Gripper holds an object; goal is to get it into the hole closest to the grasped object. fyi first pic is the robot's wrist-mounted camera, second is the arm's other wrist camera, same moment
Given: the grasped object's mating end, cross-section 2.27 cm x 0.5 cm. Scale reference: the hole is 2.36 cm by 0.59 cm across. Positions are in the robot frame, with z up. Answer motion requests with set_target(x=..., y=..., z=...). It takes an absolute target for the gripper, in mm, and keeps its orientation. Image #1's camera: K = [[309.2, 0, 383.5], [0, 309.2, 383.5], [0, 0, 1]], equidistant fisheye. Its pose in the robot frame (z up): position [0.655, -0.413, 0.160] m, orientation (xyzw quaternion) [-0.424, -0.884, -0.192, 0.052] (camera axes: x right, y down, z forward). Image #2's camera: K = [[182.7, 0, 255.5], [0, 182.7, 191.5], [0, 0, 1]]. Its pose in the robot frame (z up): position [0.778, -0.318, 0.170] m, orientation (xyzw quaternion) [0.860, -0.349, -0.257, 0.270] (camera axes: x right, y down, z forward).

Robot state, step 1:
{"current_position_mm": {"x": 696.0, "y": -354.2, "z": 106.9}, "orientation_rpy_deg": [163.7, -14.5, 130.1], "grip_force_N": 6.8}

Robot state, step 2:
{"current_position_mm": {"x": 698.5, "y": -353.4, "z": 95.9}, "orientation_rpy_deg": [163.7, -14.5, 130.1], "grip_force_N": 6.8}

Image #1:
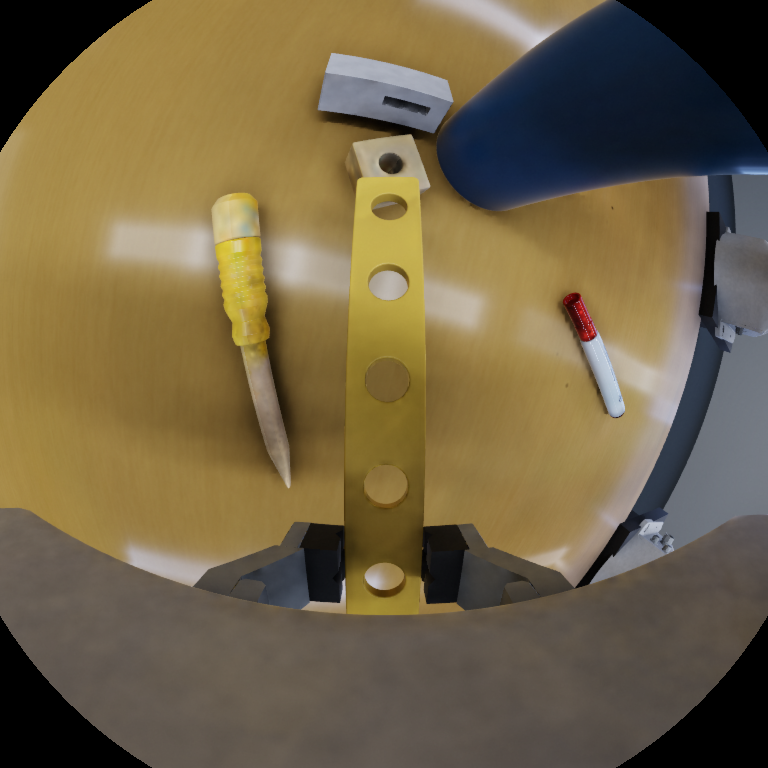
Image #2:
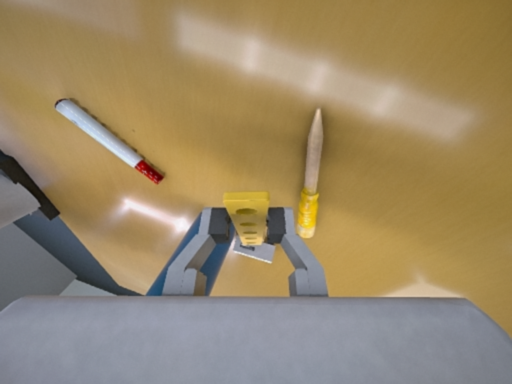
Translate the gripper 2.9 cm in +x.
set_target(x=727.5, y=-353.4, z=95.9)

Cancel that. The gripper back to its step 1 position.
set_target(x=696.0, y=-354.2, z=106.9)
